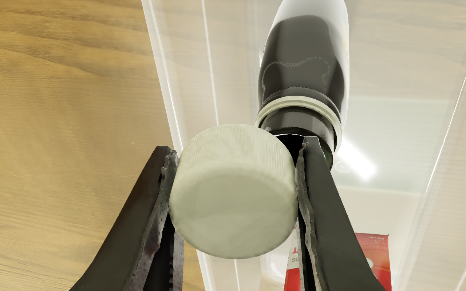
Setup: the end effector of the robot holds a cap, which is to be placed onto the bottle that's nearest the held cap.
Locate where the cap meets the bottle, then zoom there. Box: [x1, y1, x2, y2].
[140, 0, 400, 260]
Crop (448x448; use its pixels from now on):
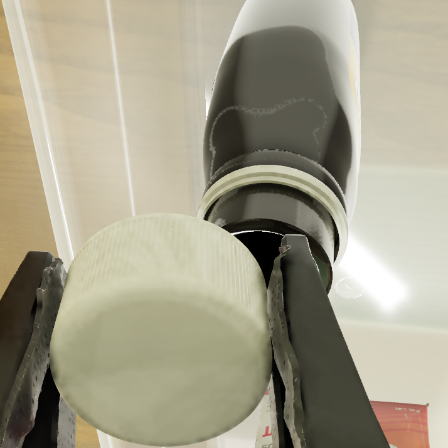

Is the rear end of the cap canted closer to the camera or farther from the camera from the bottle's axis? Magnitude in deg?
closer, 7.4°

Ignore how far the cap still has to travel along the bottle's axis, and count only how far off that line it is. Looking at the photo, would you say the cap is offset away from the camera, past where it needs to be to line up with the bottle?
No

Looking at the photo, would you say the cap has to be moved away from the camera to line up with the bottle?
Yes

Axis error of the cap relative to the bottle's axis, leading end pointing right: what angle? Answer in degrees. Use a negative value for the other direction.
-9.2

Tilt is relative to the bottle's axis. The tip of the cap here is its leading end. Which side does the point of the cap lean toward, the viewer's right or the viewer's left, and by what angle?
The viewer's left, 9.2°
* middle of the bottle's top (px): (262, 276)
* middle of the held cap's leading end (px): (165, 299)
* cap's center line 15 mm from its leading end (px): (159, 370)
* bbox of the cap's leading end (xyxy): [65, 211, 266, 374]
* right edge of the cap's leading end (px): (264, 314)
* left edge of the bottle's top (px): (195, 259)
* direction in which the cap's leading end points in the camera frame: [0.05, -0.54, 0.84]
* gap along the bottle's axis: 21.1 mm
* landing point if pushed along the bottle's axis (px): (192, 217)
